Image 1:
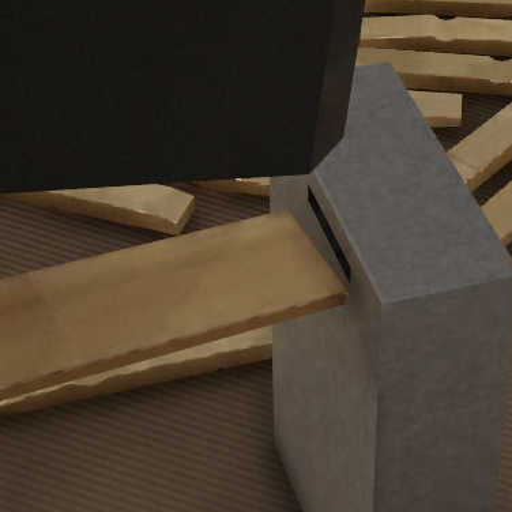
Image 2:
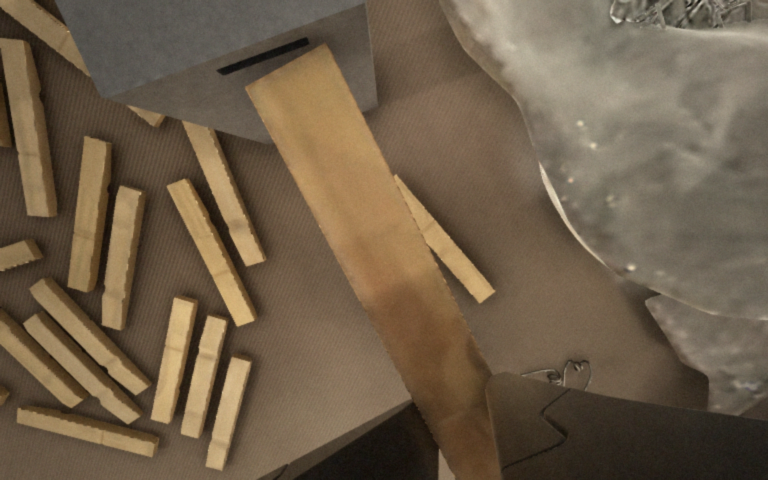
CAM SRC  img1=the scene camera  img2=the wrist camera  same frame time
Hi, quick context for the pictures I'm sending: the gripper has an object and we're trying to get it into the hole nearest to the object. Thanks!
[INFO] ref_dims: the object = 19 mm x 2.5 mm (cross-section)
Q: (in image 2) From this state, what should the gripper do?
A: Swing the object's tail end 8.3° left and 6.4° to the far side, pivoting on its leading end. Turn it 2.7° counterclockwise, as seen from its tail end. Move the object 3.8 mm left. Then slide it straight in.
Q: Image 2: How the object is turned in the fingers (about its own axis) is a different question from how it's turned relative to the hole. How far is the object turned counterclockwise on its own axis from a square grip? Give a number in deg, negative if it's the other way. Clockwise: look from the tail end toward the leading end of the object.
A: -13.2
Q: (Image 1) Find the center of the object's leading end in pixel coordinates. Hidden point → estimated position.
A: (315, 255)
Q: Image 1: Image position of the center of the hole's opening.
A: (328, 232)
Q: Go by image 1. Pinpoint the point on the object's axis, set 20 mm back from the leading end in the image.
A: (182, 290)
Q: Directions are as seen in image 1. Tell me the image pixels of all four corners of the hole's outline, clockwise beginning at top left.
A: (308, 183), (350, 267), (350, 284), (308, 200)
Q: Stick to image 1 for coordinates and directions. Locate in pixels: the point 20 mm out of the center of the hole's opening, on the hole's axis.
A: (190, 259)
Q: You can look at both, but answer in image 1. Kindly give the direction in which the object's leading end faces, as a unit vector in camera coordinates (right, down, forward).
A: [0.83, -0.24, 0.51]
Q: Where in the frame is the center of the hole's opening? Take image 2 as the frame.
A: (263, 56)
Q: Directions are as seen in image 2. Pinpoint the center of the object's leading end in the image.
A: (287, 67)
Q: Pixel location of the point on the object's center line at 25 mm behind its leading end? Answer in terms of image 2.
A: (344, 177)
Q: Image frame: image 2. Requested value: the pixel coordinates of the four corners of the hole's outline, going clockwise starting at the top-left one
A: (214, 70), (306, 36), (310, 43), (223, 75)
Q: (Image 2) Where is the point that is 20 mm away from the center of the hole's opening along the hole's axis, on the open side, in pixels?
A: (298, 154)
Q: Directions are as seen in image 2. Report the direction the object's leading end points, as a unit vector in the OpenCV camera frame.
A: [-0.46, -0.88, -0.11]
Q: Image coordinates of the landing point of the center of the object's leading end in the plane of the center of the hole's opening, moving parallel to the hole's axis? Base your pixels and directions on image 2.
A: (281, 51)
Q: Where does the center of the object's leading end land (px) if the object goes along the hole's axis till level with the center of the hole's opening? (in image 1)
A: (336, 251)
